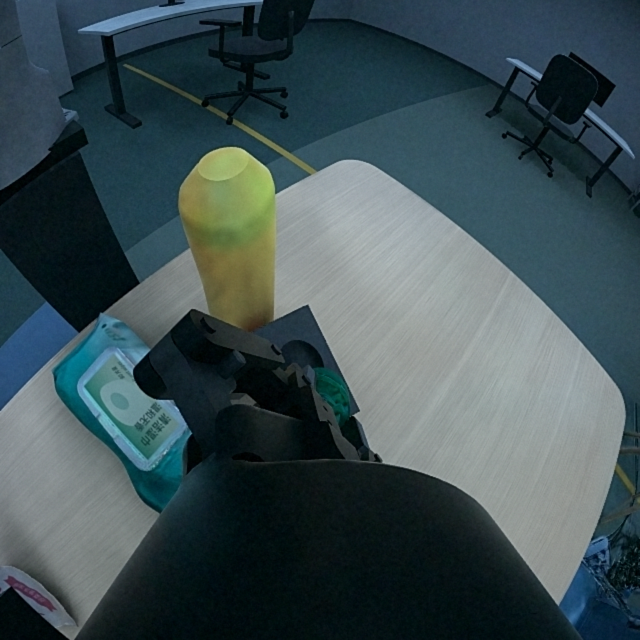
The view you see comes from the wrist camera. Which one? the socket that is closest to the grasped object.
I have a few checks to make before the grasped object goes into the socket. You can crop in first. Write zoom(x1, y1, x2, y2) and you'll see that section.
zoom(240, 320, 370, 450)
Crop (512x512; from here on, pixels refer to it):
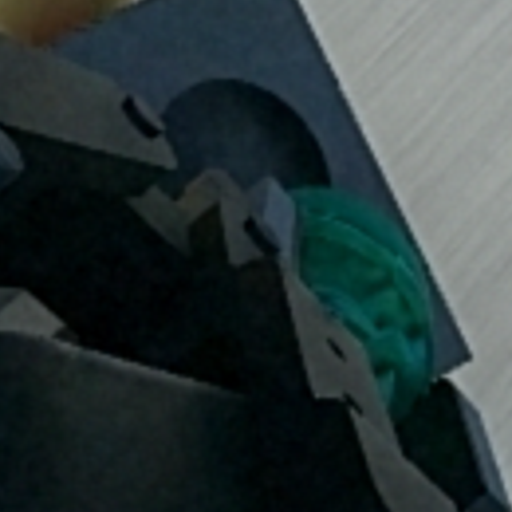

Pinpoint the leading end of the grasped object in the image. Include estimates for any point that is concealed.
(330, 293)

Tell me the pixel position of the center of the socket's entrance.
(238, 182)

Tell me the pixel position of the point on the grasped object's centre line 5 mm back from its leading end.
(329, 303)

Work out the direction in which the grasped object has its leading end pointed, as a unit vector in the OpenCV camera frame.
[0.04, -0.07, 1.00]

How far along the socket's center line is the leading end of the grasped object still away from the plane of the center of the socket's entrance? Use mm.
Hard to tell when looking along the axis: about 30 to 53 mm. A look from the side would settle it.

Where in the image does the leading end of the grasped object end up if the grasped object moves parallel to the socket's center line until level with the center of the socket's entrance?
(301, 250)

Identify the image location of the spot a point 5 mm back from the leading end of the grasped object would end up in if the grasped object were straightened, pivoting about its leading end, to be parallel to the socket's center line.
(335, 301)

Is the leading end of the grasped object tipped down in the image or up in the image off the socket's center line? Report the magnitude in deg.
Up, 4°

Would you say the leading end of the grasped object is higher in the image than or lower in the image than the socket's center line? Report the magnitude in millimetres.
Lower, 12.6 mm

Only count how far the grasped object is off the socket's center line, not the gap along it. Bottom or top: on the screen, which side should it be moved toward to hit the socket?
top

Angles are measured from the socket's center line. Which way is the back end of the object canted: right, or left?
It's canted left.
